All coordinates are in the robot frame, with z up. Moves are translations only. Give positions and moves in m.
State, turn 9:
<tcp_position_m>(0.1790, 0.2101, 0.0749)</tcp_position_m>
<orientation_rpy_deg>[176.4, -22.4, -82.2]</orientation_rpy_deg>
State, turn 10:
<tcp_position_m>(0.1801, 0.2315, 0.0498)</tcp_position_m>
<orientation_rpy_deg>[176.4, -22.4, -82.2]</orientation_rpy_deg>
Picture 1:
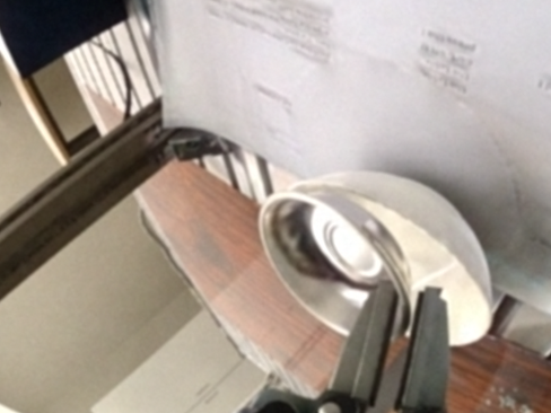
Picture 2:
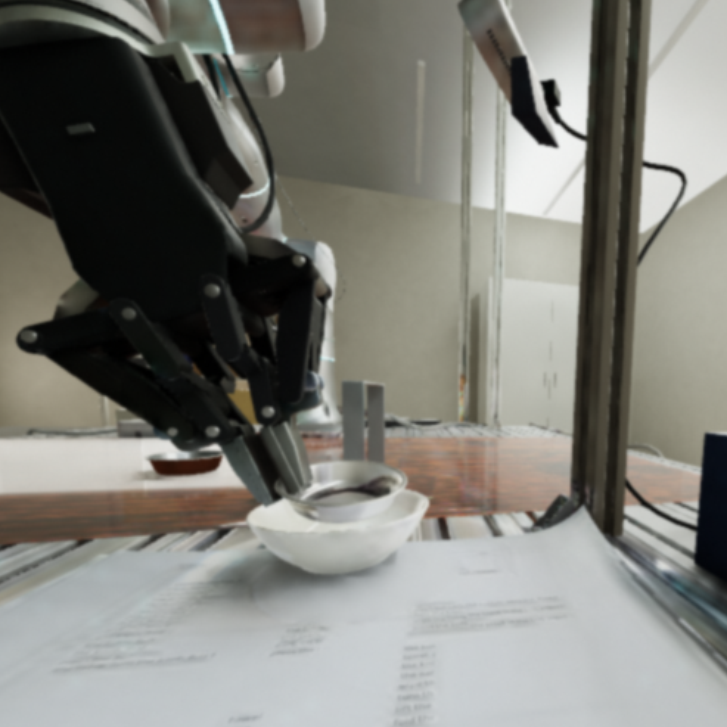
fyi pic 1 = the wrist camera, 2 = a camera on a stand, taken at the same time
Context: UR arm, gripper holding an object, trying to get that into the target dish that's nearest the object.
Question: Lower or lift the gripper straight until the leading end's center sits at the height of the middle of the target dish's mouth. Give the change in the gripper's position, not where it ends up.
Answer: (0.0000, 0.0000, -0.0077)
